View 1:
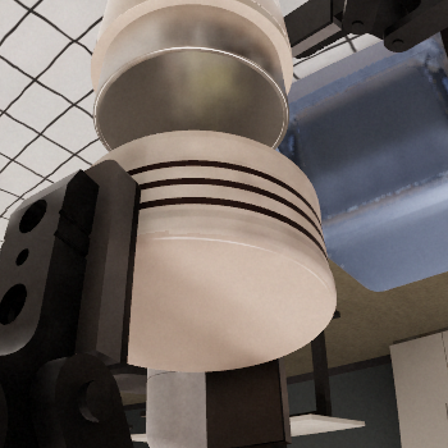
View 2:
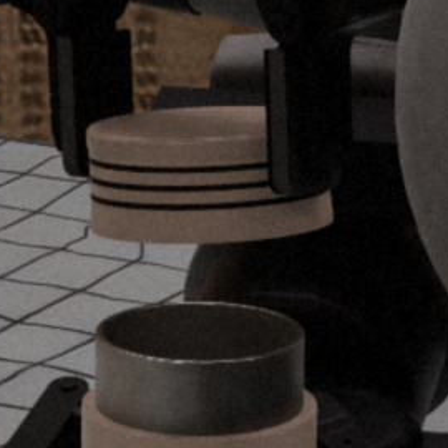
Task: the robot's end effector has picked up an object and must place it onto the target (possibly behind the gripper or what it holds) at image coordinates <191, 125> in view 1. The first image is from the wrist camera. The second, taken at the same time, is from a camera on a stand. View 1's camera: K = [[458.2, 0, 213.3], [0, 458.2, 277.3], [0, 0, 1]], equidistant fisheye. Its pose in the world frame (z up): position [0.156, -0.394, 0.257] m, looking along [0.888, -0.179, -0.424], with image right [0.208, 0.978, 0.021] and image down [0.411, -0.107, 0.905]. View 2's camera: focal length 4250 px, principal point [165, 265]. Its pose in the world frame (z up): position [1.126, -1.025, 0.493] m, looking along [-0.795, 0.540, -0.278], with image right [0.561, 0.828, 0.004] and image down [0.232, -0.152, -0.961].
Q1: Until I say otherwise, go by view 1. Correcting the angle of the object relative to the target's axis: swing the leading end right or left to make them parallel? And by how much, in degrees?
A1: 0°

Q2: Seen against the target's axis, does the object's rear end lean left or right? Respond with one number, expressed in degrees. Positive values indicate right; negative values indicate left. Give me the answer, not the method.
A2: 0

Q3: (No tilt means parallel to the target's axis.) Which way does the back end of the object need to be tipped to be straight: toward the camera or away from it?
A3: The back end needs to be tipped away from the camera.

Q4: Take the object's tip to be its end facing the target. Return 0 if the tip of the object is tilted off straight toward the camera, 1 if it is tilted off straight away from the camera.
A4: 1

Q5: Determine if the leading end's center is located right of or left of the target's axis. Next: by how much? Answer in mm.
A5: right, 1 mm

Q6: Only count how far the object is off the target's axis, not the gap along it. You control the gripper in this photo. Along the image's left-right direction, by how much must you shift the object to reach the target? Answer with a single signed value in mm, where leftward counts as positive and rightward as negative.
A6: +1 mm

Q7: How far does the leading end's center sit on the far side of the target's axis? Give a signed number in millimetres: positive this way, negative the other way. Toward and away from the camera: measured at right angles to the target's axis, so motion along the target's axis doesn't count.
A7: +6

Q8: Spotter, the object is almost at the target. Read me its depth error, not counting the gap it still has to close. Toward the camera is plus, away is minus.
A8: -6 mm
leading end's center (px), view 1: [194, 227]
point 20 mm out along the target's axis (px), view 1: [190, 181]
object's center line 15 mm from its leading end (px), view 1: [194, 277]
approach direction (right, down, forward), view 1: [-0.02, -0.91, 0.42]
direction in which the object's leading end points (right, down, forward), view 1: [-0.02, -0.84, 0.54]
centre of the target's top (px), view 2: [200, 330]
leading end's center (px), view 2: [211, 224]
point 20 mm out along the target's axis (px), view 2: [200, 257]
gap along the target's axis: 30 mm
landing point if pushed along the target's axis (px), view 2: [210, 335]
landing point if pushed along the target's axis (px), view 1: [194, 138]

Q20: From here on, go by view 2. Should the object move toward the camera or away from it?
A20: away

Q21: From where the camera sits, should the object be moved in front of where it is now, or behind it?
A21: behind
